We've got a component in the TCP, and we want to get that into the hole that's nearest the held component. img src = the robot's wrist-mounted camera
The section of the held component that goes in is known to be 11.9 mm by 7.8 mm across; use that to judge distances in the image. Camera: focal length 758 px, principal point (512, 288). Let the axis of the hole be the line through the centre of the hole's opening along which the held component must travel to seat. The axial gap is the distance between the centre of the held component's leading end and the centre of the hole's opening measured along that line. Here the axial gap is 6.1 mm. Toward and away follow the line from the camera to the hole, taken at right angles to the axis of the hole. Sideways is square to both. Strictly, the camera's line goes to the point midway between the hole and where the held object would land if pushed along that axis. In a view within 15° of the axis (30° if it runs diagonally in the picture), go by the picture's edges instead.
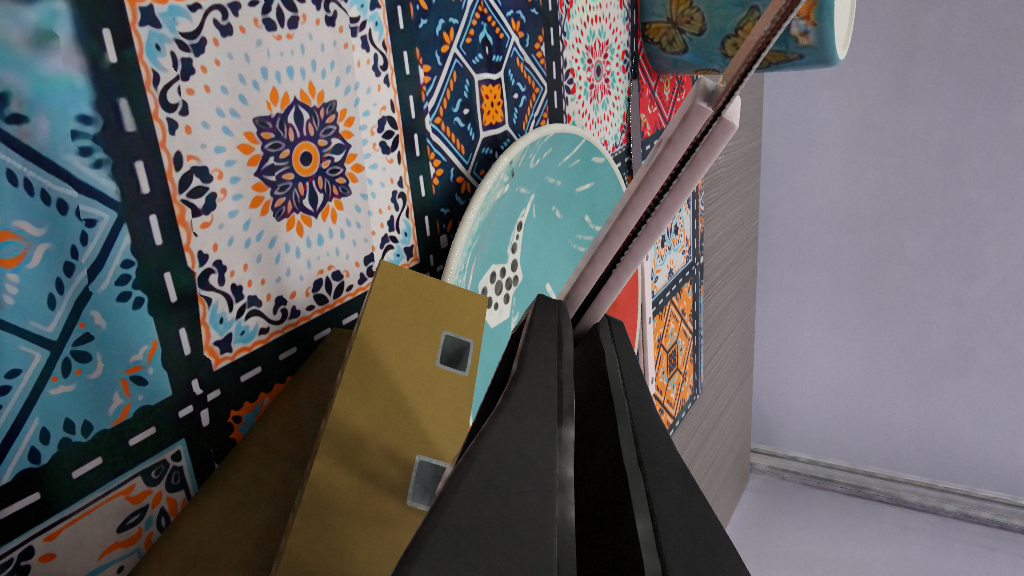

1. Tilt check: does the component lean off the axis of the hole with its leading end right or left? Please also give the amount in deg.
Left, 1°
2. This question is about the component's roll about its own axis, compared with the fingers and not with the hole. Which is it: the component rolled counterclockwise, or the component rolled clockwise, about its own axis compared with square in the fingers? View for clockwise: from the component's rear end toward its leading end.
Clockwise
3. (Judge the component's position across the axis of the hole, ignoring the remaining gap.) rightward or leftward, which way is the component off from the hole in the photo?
rightward
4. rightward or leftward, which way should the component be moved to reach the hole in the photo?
leftward
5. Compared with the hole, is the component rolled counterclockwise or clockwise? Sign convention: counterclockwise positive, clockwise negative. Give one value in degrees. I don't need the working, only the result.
-12
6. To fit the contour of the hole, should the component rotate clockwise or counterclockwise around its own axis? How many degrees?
Counterclockwise, 12°
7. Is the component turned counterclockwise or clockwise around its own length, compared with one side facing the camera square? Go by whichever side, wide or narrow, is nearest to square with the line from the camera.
Counterclockwise
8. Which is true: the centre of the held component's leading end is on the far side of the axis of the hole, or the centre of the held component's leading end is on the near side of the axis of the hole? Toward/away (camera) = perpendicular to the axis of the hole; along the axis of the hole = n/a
Near side
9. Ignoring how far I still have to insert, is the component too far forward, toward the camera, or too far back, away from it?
It's too far forward.
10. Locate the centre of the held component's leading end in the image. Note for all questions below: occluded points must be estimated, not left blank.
(453, 490)
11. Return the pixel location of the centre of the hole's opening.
(430, 484)
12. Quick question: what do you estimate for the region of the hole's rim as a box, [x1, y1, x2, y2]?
[410, 459, 449, 510]
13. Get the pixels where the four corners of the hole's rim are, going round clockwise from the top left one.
(418, 459), (449, 468), (442, 510), (410, 501)
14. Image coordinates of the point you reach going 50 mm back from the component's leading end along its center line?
(538, 364)
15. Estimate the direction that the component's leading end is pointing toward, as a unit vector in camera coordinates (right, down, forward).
[-0.39, 0.68, 0.62]
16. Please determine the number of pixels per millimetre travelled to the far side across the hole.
3.4
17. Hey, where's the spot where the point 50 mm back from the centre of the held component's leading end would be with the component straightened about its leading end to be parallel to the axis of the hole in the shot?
(533, 361)
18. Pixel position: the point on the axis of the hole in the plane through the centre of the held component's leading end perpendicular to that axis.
(438, 471)
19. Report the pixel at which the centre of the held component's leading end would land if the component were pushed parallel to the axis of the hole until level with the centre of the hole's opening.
(445, 503)
